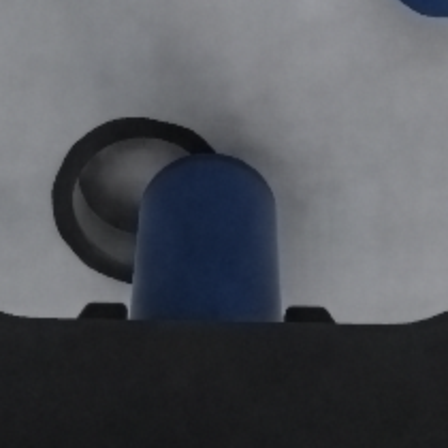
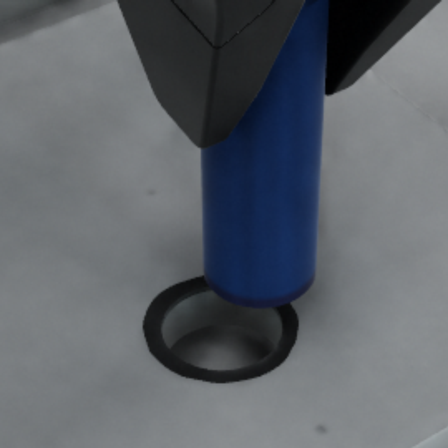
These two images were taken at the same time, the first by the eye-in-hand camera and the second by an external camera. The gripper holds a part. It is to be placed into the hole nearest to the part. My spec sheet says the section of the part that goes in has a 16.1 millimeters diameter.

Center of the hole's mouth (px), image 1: (143, 202)
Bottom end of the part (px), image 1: (208, 212)
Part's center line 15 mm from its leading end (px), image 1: (206, 277)
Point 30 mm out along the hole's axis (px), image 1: (131, 334)
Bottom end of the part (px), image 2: (259, 271)
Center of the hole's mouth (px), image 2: (222, 326)
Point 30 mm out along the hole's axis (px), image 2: (218, 162)
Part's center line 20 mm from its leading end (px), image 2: (260, 163)
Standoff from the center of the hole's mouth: 5.3 mm
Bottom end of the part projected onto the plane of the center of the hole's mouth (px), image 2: (259, 298)
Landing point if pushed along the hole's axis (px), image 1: (208, 192)

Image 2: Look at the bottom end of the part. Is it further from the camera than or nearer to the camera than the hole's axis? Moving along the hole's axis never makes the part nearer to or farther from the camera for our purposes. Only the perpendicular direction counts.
Further

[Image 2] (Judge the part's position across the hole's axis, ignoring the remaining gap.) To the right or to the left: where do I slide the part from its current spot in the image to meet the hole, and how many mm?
To the left, 5.4 mm

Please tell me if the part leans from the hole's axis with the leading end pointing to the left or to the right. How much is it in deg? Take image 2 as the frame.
0°

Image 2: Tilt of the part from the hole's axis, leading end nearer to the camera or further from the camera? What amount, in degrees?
1° further
